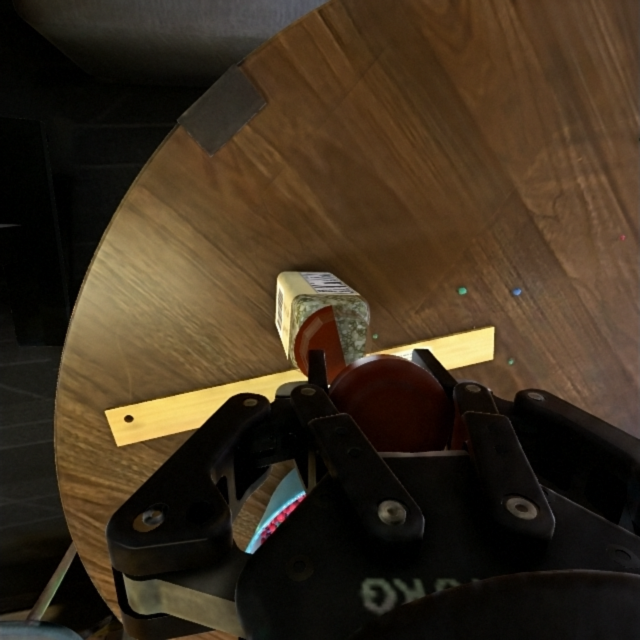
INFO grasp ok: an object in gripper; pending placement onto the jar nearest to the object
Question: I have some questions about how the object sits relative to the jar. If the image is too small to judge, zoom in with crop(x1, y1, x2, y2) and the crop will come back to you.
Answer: crop(200, 240, 490, 530)
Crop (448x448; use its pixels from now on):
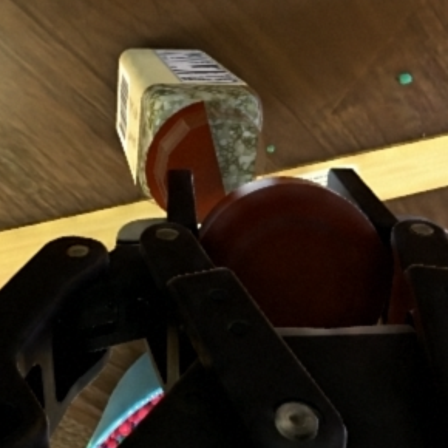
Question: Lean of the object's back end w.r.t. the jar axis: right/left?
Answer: left
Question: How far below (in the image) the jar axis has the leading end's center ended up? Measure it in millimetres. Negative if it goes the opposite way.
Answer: 6.5
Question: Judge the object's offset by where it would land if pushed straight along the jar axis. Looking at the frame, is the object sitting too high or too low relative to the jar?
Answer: Too low
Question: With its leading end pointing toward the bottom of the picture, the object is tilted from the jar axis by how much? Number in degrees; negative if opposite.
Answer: 14.8
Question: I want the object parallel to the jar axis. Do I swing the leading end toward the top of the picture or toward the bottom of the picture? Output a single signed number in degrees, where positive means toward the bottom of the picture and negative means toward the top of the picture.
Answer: -14.8
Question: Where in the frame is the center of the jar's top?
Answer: [221, 174]
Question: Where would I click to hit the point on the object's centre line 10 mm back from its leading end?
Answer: [289, 280]
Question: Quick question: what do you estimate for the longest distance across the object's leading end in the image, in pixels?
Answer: 185 px
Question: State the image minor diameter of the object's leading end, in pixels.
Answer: 177 px
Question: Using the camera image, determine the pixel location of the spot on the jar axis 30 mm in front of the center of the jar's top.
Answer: [253, 218]
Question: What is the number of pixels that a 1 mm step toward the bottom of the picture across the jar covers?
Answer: 3.0
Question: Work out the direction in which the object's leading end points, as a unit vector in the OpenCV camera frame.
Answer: [-0.04, -0.06, 1.00]
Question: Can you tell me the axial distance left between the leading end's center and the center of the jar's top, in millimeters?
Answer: 43.4 mm
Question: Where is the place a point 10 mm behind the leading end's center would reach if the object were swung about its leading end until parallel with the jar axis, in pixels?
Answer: [297, 290]
